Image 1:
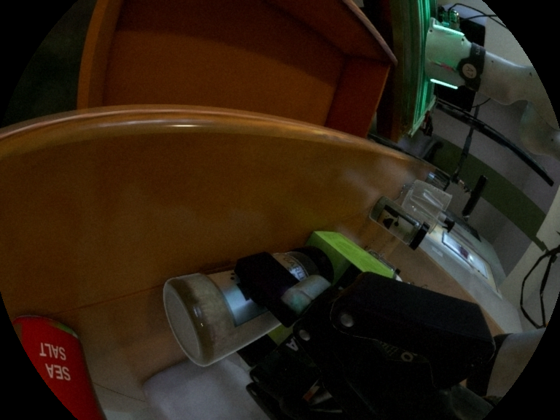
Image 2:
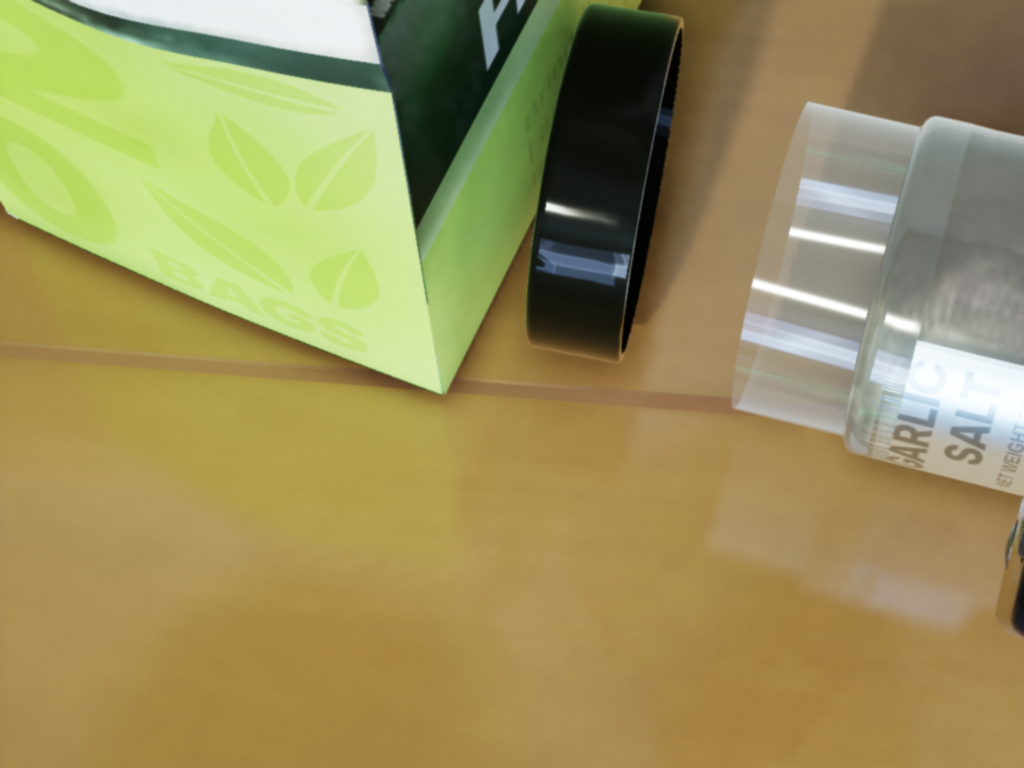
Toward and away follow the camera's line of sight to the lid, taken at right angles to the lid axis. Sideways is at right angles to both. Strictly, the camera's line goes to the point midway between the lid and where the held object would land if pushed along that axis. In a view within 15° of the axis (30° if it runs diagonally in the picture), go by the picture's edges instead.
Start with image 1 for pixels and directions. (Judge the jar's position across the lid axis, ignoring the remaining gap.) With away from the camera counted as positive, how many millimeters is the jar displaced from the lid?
-9 mm
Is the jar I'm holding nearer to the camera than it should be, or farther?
It's nearer than it should be.
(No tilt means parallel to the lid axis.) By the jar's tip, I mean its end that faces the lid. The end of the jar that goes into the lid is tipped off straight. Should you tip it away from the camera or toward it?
toward
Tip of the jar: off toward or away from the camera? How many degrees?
Away, 6°
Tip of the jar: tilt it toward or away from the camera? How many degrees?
Toward, 6°
